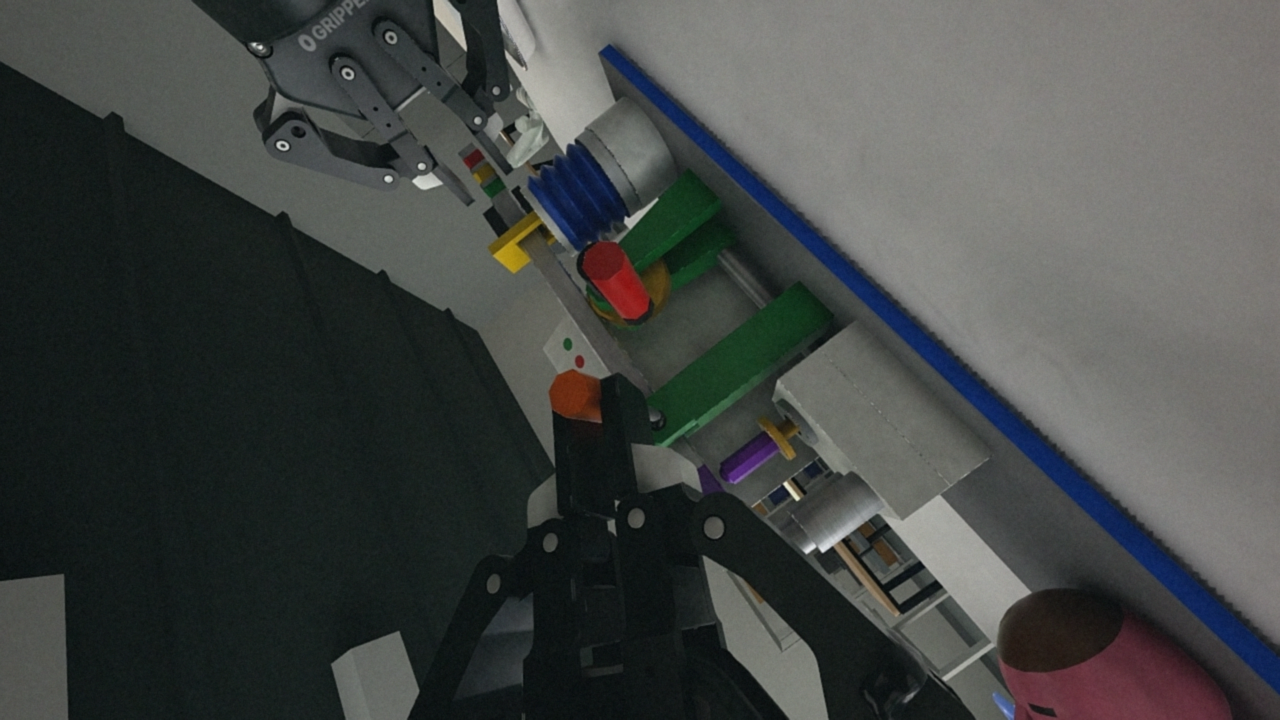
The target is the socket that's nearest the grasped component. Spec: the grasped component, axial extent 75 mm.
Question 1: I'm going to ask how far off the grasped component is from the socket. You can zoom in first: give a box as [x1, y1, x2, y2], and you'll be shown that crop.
[610, 350, 710, 450]
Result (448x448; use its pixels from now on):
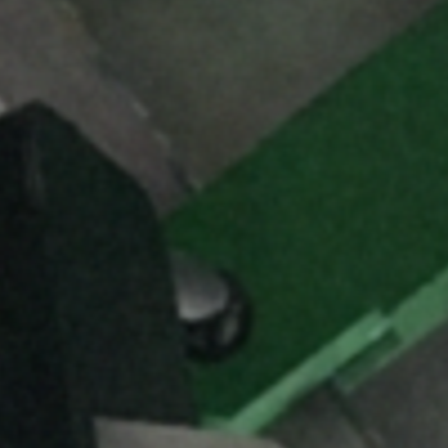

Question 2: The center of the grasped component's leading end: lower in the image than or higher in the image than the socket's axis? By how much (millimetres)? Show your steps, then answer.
Leading end at [214, 293], socket at [206, 315]
Gap along the axis ≈ 17.2 mm
Pushed straight in, it lands at [246, 313]
Its miss has a component of 1.4 px toward the top of the picture
Scale that way ≈ 9.29 px/mm
Offset = 1.4 / 9.29 = 0.2 mm
=> 0.2 mm higher

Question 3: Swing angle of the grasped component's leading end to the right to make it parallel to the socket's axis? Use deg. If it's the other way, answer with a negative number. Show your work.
Leading end at [214, 293]
10 mm back along its center line: [177, 284]
If it were straight, that would be at [193, 279]
The difference has a component of 15.3 px to the left
At about 10.35 px/mm, that's 15.3 / 10.35 = 1.5 mm
Its tail end leans asin(1.5 / 10) = 9° that way, so its leading end points to the right
=> -9

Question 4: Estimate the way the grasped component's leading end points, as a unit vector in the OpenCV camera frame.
[0.38, 0.20, 0.90]

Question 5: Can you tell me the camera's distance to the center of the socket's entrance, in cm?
21.0 cm

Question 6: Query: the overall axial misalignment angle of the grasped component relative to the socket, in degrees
9
